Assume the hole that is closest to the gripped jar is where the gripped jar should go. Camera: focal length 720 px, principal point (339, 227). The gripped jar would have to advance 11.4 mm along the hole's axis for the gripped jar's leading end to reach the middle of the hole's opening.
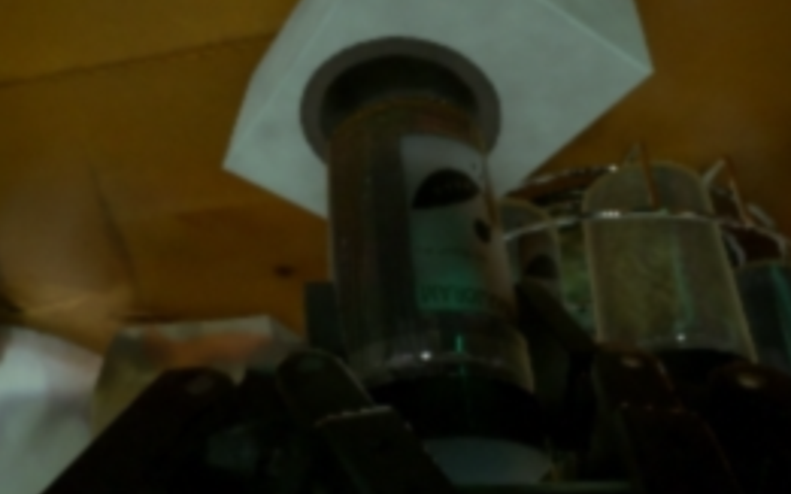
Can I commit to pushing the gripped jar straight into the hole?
Not yet. Swing the gripped jar's tail end 8.5° to the left and 4.3° toward the viewer, pivoting on its leading end. Shift the gripped jar 2.2 mm to the left. Then slide it straight in.
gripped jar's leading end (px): (403, 150)
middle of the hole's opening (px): (398, 123)
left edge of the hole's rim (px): (318, 116)
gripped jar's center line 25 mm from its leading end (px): (411, 221)
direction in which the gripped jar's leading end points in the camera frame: [-0.03, -0.80, 0.60]
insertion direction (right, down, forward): [0.12, -0.75, 0.65]
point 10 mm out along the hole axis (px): (396, 146)
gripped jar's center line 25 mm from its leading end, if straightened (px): (398, 216)
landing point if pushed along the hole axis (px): (406, 124)
